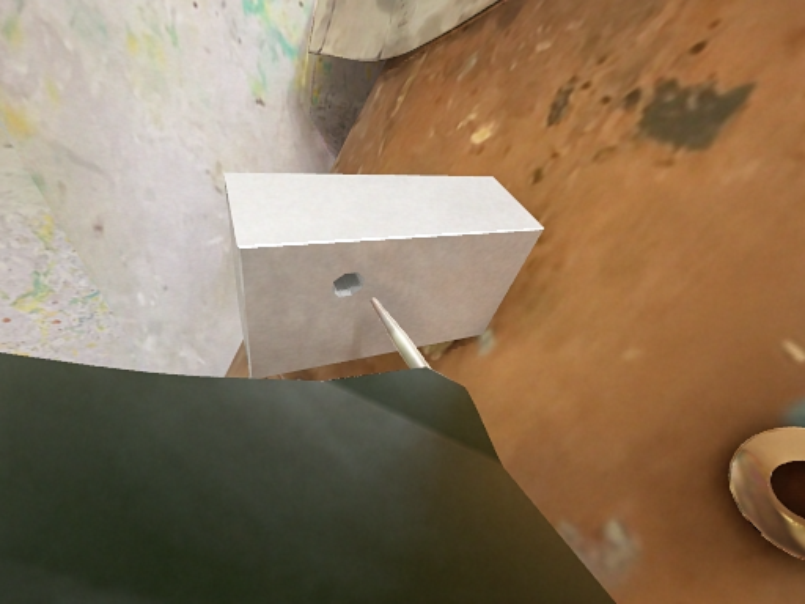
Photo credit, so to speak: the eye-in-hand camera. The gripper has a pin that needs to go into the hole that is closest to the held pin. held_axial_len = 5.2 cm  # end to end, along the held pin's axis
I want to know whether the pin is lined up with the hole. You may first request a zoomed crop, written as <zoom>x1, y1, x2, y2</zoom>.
<zoom>260, 220, 420, 380</zoom>
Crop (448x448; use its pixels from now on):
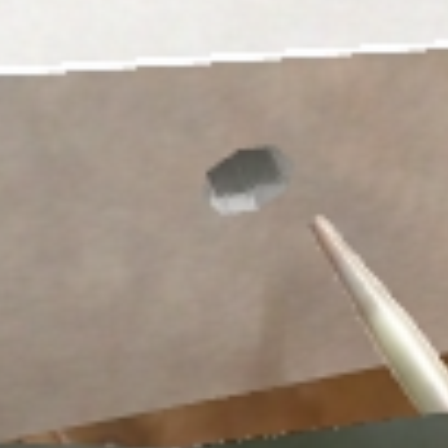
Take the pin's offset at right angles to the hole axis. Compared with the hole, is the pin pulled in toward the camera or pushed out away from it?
Pushed out
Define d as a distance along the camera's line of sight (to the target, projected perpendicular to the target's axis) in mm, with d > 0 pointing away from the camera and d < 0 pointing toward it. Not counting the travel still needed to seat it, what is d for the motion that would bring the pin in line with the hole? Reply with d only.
-4
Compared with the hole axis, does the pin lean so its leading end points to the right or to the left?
left
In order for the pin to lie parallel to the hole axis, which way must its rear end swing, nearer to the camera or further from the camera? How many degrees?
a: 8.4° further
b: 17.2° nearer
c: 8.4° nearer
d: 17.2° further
b
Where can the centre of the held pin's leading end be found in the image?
(312, 217)
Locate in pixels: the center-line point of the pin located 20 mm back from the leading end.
(424, 377)
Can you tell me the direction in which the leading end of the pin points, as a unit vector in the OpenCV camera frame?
[-0.56, -0.77, 0.31]
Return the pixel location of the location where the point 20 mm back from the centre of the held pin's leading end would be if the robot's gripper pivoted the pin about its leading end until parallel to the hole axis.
(384, 373)
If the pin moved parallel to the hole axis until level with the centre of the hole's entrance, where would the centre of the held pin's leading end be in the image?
(299, 188)
